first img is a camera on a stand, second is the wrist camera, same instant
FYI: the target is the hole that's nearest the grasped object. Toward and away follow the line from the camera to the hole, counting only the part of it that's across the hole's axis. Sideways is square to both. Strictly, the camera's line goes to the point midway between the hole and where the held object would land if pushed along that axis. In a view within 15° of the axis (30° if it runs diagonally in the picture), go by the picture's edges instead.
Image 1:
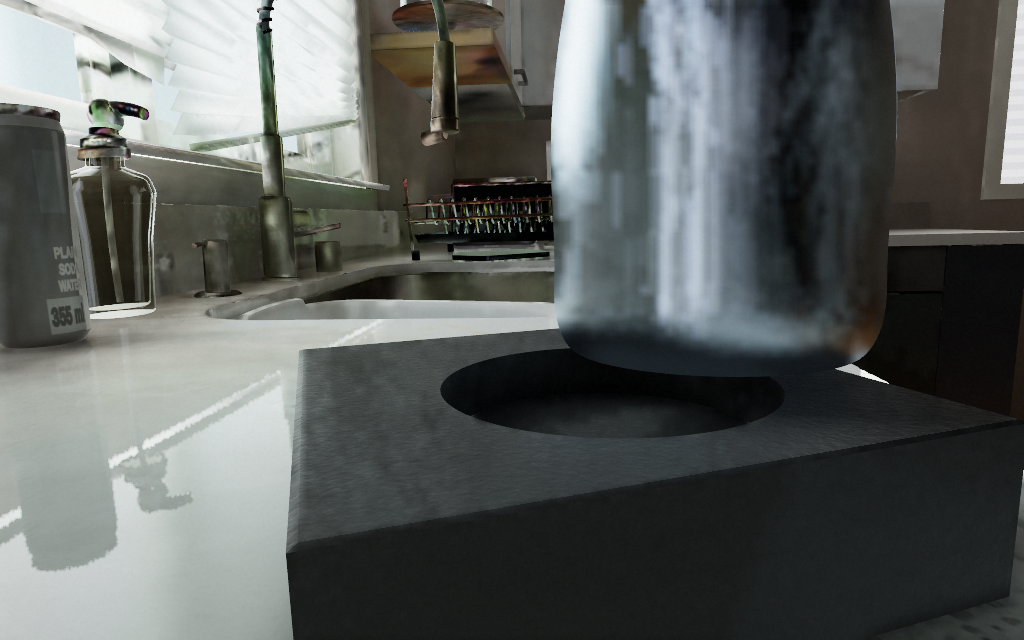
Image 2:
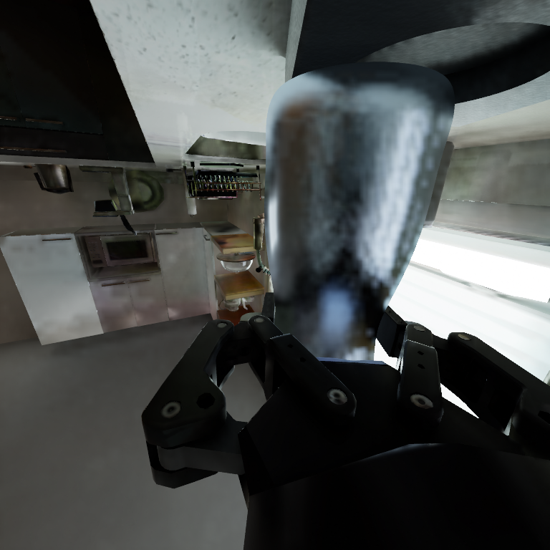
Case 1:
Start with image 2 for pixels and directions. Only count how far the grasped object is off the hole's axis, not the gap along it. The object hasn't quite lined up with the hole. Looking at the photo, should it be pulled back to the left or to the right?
It should be pulled back to the right.
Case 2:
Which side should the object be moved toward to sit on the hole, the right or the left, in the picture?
right
